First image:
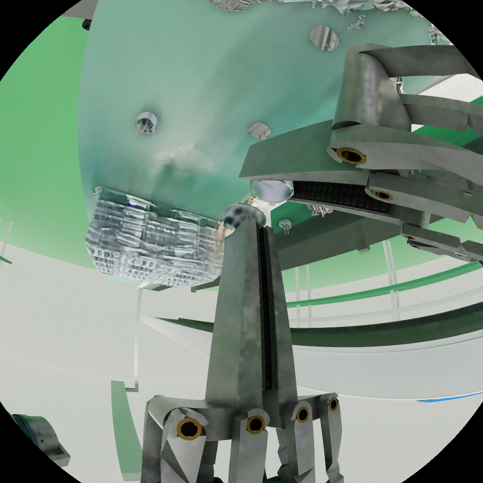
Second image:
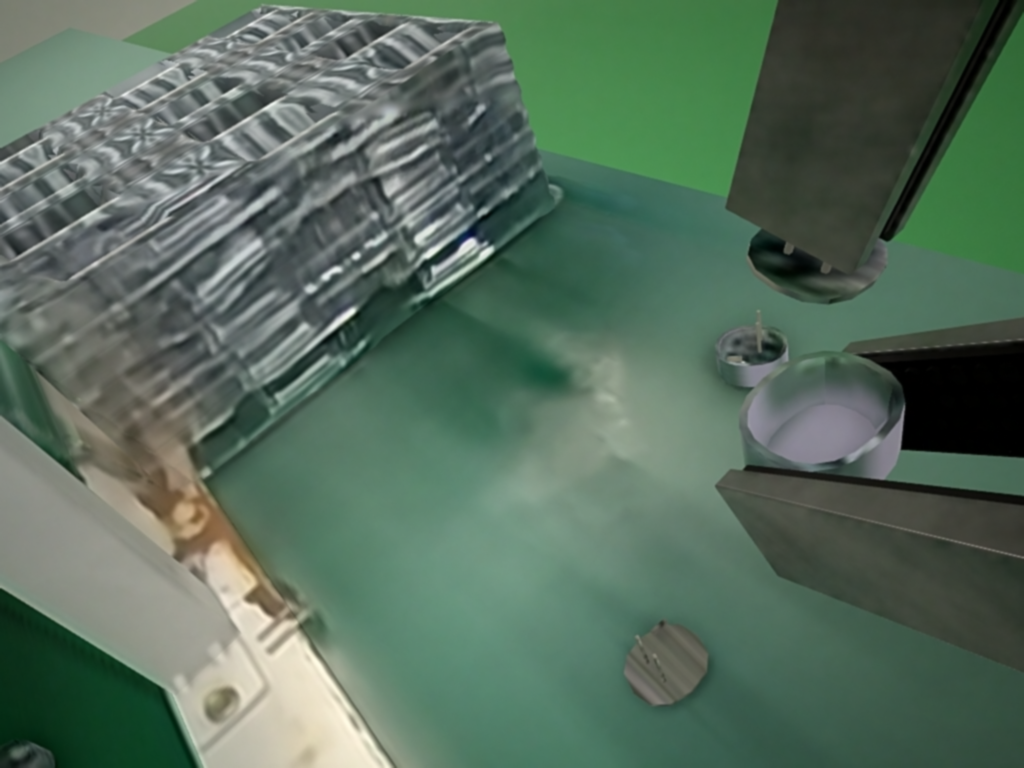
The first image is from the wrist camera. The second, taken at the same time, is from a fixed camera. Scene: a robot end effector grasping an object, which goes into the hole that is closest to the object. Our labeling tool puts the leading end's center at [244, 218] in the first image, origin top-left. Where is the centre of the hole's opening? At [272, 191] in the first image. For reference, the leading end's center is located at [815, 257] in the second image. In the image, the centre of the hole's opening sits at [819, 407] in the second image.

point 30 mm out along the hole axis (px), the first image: [275, 237]
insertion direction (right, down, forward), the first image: [0.02, -0.93, 0.37]
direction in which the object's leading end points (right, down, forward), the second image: [0.01, 0.66, 0.75]
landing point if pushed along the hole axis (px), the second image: [816, 340]
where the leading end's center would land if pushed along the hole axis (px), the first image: [245, 190]
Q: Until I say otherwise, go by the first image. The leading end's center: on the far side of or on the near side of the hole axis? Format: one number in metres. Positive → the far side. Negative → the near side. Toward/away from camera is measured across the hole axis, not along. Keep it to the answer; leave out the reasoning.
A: -0.0017
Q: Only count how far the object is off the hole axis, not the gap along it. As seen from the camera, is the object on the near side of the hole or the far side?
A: near
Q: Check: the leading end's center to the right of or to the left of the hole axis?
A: left
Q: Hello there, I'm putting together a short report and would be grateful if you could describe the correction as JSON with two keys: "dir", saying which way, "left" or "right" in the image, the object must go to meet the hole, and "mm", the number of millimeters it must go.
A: {"dir": "right", "mm": 16.2}
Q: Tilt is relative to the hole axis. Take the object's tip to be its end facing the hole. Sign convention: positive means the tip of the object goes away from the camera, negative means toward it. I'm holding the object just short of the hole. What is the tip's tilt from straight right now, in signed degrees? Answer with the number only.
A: 18
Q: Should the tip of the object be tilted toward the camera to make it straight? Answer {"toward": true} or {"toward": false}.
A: {"toward": true}
